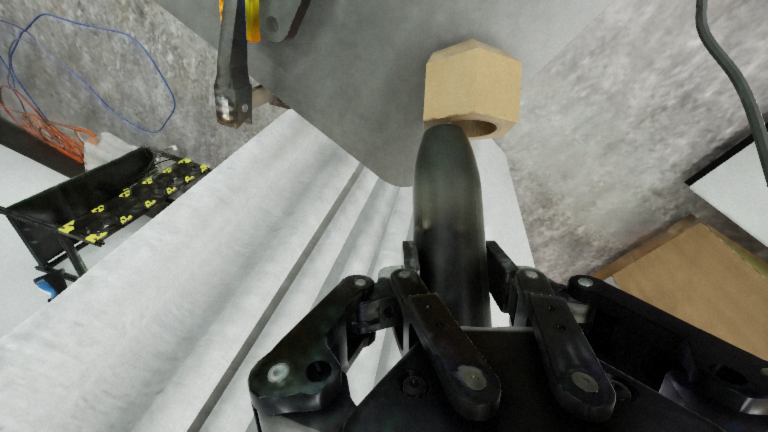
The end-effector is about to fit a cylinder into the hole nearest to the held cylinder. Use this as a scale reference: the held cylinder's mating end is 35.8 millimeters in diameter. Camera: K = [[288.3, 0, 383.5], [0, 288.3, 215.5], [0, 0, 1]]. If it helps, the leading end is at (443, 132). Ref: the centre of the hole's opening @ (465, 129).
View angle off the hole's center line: 73°
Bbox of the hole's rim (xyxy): [436, 119, 496, 137]
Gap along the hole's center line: 5 mm
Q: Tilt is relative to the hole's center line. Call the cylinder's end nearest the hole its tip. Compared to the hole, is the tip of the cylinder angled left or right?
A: Left.
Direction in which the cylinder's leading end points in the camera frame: [0.00, -0.98, 0.21]
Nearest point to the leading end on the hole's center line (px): (465, 137)
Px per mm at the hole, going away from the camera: 0.5
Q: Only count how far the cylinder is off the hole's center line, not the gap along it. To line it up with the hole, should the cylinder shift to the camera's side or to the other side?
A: the other side
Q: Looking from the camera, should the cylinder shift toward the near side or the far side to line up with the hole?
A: Far side
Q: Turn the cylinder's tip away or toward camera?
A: toward
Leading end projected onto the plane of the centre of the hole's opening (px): (443, 124)
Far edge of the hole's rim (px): (464, 137)
